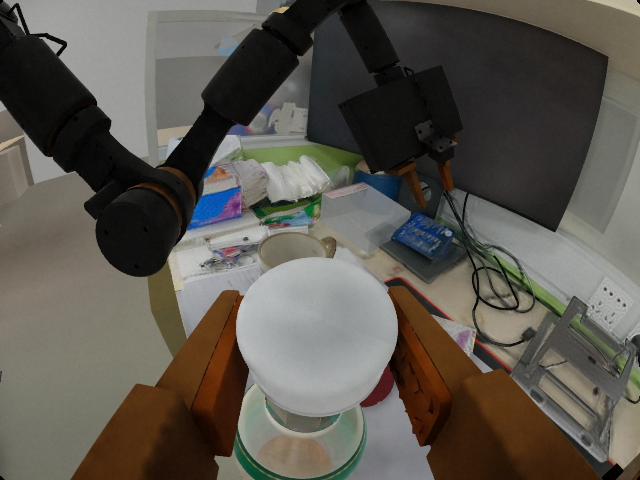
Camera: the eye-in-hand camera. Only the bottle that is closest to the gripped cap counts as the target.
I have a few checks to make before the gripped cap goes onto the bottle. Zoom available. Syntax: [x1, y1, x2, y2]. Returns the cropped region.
[210, 250, 440, 480]
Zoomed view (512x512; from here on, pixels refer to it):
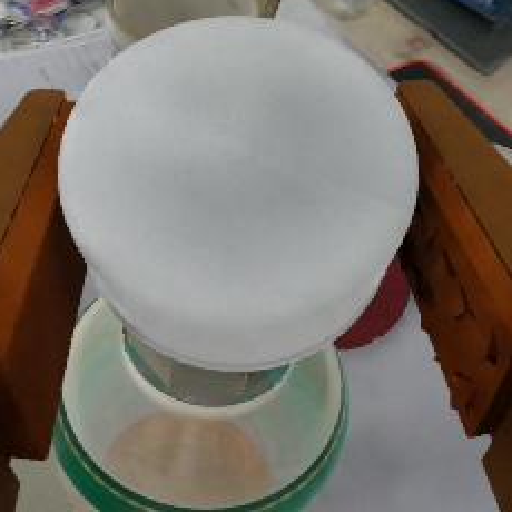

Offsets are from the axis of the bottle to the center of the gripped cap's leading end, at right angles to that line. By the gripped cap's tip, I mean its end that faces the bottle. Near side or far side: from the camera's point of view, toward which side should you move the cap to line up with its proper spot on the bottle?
Far side

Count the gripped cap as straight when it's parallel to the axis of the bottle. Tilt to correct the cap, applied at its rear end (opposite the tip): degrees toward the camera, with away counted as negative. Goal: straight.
-12°

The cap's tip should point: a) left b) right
a

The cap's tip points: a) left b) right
b

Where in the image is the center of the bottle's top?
(214, 300)

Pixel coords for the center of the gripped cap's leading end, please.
(237, 224)

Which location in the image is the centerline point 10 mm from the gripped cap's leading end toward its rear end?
(238, 179)

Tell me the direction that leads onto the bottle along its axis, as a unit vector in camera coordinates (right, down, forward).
[-0.11, 0.83, 0.54]

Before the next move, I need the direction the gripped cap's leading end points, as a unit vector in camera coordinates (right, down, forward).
[-0.02, 0.72, 0.69]

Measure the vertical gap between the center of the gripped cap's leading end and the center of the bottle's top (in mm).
26.4 mm

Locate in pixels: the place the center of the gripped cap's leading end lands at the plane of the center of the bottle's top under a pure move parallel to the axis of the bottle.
(216, 328)

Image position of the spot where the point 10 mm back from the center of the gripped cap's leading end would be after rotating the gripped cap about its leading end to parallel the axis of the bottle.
(249, 162)

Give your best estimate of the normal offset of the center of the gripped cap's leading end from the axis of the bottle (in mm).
4.4 mm
